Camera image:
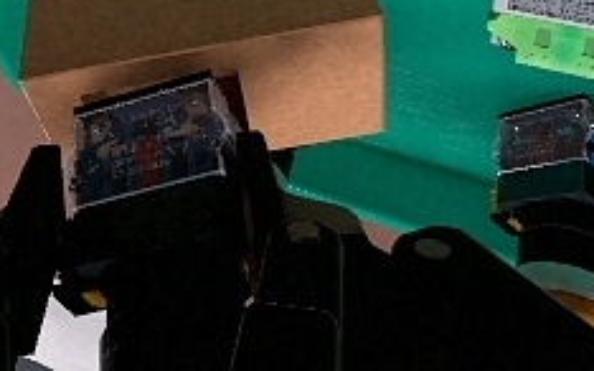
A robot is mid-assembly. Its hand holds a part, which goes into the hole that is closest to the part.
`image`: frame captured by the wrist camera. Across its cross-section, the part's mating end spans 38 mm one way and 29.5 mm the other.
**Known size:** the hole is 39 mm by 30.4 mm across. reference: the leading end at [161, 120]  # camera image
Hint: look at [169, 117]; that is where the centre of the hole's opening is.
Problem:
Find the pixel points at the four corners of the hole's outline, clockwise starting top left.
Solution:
[79, 95], [237, 67], [251, 138], [108, 162]
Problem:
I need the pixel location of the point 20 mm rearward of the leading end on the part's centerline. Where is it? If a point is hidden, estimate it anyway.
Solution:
[167, 200]
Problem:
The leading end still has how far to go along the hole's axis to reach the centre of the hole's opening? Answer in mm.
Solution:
4.2 mm
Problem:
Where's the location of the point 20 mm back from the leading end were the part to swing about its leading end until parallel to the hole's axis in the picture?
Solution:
[167, 200]
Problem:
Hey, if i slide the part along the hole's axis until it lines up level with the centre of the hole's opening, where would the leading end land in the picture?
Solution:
[160, 106]
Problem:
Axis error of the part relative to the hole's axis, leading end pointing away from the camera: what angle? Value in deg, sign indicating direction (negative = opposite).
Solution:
0
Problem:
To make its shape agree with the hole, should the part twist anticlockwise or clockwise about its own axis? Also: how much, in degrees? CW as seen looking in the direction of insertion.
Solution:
9° clockwise
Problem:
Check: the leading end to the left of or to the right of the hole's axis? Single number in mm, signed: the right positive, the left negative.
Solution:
-2.0
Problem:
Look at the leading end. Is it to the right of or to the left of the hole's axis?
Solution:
Left
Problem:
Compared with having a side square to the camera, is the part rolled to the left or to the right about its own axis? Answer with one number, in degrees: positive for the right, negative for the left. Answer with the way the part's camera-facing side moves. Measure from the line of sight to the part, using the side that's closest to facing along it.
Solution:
-18
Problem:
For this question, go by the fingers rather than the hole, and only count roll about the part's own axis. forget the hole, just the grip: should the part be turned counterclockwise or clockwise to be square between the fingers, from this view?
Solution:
clockwise
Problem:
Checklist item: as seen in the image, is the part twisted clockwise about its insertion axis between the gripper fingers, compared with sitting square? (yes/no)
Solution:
No
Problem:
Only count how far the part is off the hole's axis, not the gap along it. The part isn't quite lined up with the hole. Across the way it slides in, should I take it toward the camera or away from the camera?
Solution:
away
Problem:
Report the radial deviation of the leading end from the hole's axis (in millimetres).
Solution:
5.5
